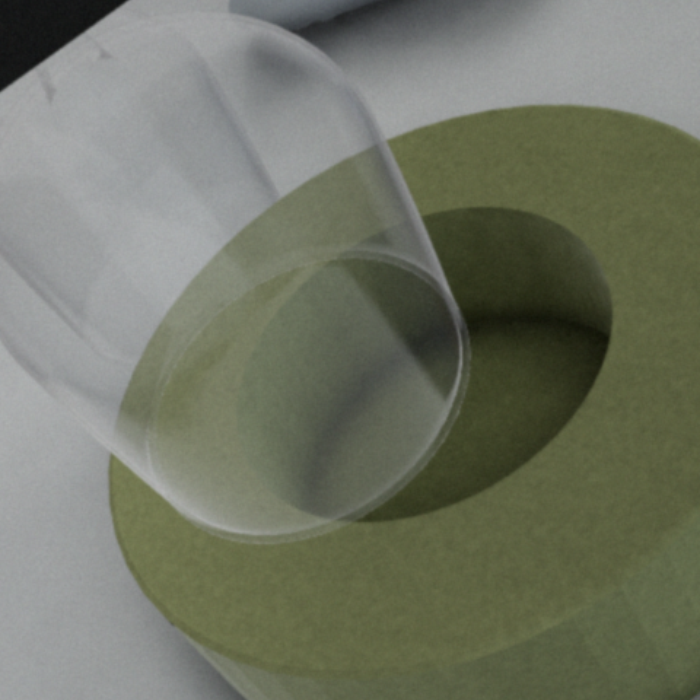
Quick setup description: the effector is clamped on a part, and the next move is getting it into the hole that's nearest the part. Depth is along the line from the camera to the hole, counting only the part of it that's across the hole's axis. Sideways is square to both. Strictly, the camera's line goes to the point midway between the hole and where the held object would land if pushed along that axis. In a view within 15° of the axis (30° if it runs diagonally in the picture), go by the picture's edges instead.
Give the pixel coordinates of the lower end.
[303, 391]
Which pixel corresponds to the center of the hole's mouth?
[413, 353]
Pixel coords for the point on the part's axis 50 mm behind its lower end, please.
[151, 179]
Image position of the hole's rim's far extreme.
[341, 253]
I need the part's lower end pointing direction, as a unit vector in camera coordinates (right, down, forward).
[0.43, 0.55, 0.72]
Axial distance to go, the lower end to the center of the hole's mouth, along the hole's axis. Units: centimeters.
0.53 cm
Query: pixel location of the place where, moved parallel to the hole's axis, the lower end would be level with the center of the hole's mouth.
[318, 411]
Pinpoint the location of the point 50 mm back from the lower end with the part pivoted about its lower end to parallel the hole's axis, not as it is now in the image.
[140, 160]
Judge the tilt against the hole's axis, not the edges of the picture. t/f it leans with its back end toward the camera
true
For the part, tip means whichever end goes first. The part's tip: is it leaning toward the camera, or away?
away
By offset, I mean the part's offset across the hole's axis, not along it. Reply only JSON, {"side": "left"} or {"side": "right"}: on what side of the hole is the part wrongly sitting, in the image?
{"side": "left"}
